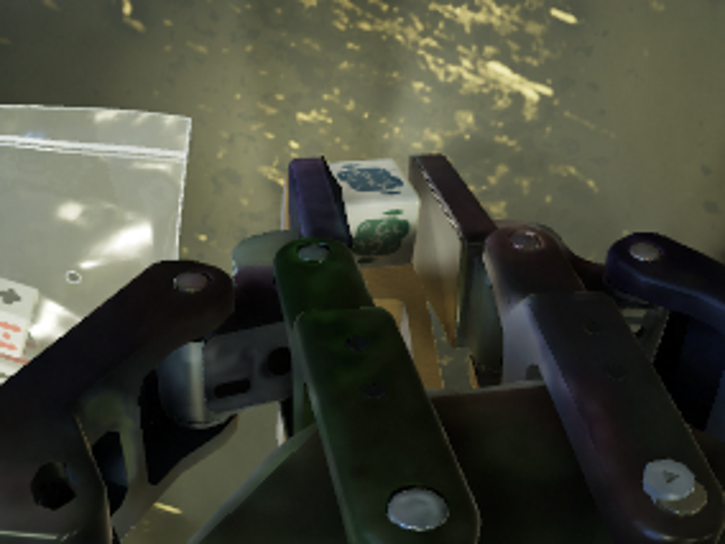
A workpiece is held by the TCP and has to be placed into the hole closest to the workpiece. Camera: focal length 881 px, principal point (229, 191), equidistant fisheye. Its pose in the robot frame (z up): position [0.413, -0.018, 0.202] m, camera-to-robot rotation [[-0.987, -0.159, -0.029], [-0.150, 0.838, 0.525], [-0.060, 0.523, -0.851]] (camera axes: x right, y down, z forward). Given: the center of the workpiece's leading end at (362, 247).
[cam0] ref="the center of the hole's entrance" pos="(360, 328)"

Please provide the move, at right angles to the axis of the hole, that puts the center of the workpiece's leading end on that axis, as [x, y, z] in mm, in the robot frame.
[-1.3, -0.2, 4.6]

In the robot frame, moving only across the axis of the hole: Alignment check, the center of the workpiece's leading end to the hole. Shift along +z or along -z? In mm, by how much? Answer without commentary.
4.6 mm +z

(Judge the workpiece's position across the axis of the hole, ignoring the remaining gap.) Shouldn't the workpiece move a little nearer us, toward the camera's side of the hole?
Yes

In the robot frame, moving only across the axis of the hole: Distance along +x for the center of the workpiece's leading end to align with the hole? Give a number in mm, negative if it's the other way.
-1.3

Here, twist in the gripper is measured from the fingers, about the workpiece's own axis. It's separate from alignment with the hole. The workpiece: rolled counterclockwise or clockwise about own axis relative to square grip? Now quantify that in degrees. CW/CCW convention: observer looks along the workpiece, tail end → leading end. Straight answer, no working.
8 degrees counterclockwise

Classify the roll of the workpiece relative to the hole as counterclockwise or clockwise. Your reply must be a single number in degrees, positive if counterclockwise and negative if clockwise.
13

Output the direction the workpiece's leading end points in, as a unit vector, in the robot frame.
[-0.12, 0.99, 0.00]

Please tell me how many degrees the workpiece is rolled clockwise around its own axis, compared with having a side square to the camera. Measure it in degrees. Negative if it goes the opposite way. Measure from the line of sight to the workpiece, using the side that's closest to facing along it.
-22

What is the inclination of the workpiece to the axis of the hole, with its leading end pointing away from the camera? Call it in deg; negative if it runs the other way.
0

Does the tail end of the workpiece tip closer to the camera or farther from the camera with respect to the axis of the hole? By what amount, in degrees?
0 degrees
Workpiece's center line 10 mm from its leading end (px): (368, 205)
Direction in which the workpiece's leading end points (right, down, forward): [-0.03, 0.85, 0.52]

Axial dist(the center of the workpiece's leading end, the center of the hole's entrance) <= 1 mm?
No
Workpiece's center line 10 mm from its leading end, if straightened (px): (367, 205)
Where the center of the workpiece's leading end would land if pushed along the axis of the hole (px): (353, 314)
